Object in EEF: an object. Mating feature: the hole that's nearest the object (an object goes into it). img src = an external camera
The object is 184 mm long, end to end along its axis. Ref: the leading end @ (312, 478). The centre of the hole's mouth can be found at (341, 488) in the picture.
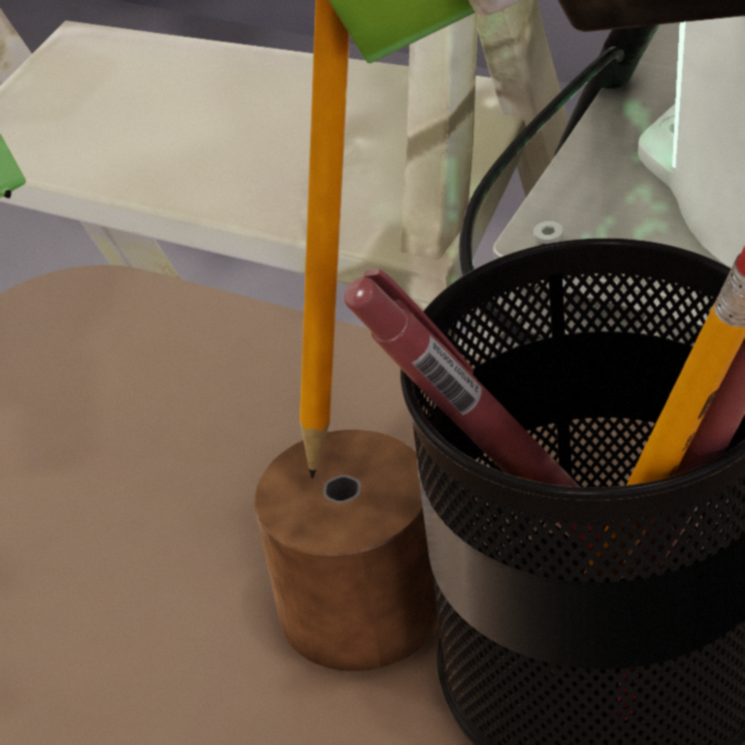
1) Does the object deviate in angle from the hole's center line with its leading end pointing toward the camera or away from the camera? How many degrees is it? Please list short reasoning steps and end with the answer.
If it were straight, the object would be seen about 47° from end-on
It's seen about 48° from end-on
Its rear end leans 48 - 47 = 1° away from the camera, so its leading end points toward the camera
So: Toward, 1°
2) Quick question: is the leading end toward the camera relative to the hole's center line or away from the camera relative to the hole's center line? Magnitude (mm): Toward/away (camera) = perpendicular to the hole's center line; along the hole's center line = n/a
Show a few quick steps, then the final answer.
Leading end at (312, 478), hole at (341, 488)
Gap along the axis ≈ 3.0 mm
Pushed straight in, it lands at (314, 486)
Its miss has a component of 6.9 px away from the camera
Scale that way ≈ 2.85 px/mm
Offset = 6.9 / 2.85 = 2.4 mm
So: Away, 2.4 mm
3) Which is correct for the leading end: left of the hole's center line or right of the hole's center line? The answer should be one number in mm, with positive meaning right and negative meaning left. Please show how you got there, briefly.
Leading end at (312, 478), hole at (341, 488)
Gap along the axis ≈ 3.0 mm
Pushed straight in, it lands at (314, 486)
Its miss has a component of 27.2 px left
Scale that way ≈ 4.11 px/mm
Offset = 27.2 / 4.11 = 6.6 mm
So: -6.6
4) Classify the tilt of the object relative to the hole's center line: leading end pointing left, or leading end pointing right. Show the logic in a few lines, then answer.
Leading end at (312, 478)
50 mm back along its center line: (319, 312)
If it were straight, that would be at (282, 318)
The difference has a component of 37.4 px right
At about 4.46 px/mm, that's 37.4 / 4.46 = 8.4 mm
Its rear end leans asin(8.4 / 50) = 10° that way, so its leading end points left
So: Left
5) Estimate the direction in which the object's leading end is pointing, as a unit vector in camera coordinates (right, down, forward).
[-0.05, 0.78, 0.62]
